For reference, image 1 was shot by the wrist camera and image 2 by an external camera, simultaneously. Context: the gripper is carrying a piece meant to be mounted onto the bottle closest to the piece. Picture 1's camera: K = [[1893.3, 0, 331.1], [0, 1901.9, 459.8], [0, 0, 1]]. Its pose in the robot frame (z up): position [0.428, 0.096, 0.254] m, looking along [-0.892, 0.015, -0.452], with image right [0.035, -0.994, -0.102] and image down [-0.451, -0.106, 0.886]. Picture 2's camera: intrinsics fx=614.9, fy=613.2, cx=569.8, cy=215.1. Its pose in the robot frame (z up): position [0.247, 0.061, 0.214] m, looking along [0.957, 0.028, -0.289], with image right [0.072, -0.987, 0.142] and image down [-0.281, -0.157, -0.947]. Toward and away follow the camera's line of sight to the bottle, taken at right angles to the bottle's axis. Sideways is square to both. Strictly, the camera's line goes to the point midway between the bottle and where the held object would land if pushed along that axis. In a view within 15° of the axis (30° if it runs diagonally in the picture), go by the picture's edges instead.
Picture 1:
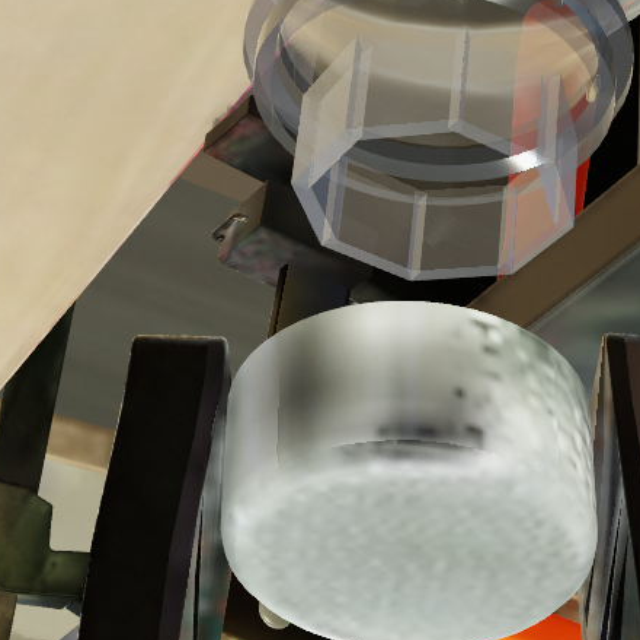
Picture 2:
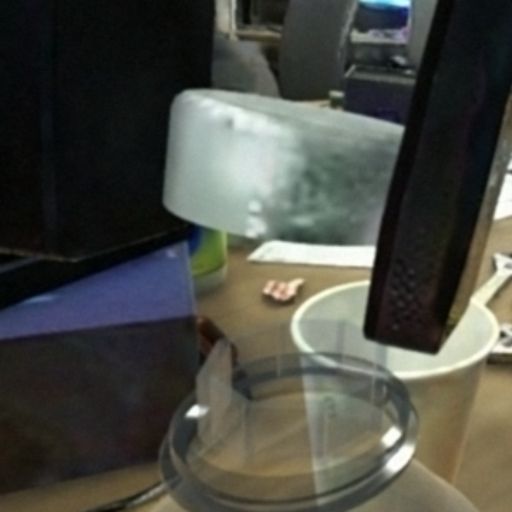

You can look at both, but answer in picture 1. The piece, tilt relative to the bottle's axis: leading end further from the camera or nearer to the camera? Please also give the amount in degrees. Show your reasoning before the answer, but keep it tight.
Leading end at x=408, y=421
10 mm back along its center line: x=406, y=541
If it were straight, that would be at x=396, y=550
The difference has a component of 8.8 px nearer to the camera
At about 6.13 px/mm, that's 8.8 / 6.13 = 1.4 mm
Its back end leans asin(1.4 / 10) = 8° that way, so its leading end points further from the camera
Answer: 8 degrees further

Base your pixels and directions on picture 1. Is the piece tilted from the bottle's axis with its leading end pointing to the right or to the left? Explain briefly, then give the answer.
Leading end at x=408, y=421
10 mm back along its center line: x=406, y=541
If it were straight, that would be at x=396, y=550
The difference has a component of 9.5 px to the right
At about 14.72 px/mm, that's 9.5 / 14.72 = 0.6 mm
Its back end leans asin(0.6 / 10) = 3° that way, so its leading end points to the left
Answer: left

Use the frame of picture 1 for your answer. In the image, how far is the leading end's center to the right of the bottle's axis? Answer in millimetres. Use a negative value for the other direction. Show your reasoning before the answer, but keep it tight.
Leading end at x=408, y=421, bottle at x=432, y=205
Gap along the axis ≈ 18.4 mm
Pushed straight on, it lands at x=428, y=205
Its miss has a component of 3.6 px to the left
Scale that way ≈ 13.34 px/mm
Offset = 3.6 / 13.34 = 0.3 mm
Answer: -0.3
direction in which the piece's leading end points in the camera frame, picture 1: [0.03, -0.82, 0.58]
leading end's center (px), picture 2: x=299, y=213
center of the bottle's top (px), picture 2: x=300, y=358
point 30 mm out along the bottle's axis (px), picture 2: x=304, y=109
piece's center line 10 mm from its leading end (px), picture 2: x=313, y=124
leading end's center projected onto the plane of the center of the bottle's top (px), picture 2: x=297, y=358
